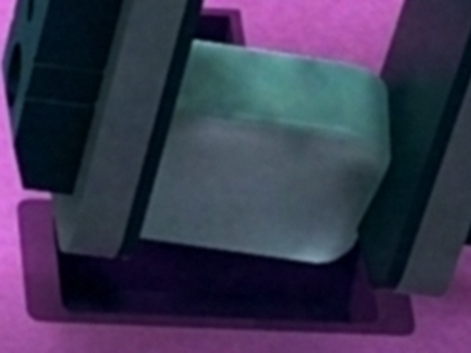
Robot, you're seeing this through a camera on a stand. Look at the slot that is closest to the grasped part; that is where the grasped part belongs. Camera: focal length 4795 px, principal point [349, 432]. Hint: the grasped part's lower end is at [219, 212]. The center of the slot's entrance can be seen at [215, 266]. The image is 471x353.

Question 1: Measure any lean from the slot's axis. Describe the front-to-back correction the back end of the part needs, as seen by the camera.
Leaning away from the camera

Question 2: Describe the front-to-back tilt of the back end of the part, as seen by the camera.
Leaning toward the camera

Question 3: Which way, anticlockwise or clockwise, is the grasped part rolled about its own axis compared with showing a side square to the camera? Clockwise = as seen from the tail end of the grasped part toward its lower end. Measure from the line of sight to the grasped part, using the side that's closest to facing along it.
Anticlockwise

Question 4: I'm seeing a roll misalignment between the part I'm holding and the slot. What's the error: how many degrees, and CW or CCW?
2° CW

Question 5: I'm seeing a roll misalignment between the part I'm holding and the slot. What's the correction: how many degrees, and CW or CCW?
2° CCW

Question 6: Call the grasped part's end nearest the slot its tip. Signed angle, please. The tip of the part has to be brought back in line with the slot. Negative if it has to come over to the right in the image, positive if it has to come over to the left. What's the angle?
-8°

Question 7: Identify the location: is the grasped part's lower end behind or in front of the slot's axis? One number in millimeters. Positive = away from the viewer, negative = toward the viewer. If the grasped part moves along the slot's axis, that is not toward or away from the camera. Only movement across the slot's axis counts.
4

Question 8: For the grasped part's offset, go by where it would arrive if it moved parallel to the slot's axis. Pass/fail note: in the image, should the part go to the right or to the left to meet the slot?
To the right

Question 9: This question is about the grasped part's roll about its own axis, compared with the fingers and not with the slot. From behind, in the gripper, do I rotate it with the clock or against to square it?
against

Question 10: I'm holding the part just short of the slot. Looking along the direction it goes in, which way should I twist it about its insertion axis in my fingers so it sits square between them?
Counterclockwise

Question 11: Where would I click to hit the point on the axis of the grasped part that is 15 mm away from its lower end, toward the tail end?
[255, 124]

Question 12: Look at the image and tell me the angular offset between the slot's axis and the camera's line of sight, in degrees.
49

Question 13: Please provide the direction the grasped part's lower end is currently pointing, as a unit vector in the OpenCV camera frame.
[-0.27, 0.55, 0.79]

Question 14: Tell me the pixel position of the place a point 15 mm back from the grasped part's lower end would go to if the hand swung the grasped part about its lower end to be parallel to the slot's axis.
[239, 99]

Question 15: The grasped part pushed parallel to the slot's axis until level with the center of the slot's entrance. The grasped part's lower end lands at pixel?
[214, 238]
